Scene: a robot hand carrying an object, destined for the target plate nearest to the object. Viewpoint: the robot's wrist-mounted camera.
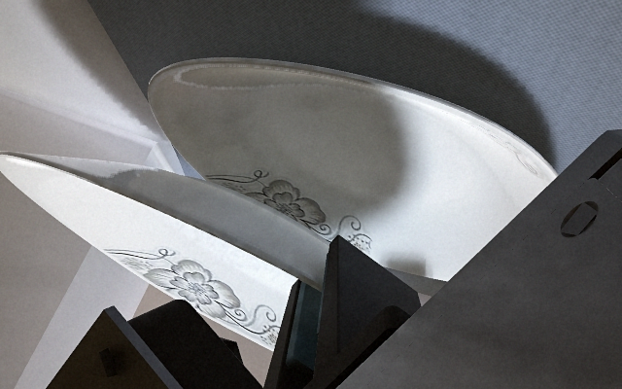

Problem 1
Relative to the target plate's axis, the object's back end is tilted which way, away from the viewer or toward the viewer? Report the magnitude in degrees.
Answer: 1° toward

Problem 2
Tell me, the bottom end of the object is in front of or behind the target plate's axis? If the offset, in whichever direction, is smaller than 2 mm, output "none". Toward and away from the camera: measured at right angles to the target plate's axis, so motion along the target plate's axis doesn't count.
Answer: in front

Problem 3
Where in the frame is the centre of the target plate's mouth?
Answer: (351, 197)

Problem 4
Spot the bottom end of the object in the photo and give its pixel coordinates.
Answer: (265, 246)

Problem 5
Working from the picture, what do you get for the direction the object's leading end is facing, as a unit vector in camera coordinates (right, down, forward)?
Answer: [0.45, -0.82, 0.36]

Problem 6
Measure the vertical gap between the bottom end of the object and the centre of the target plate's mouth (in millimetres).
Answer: 43.1

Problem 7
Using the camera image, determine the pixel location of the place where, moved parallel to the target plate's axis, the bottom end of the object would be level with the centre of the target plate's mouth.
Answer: (299, 168)

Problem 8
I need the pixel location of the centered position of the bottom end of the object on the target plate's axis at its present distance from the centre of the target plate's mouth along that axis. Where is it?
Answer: (322, 275)
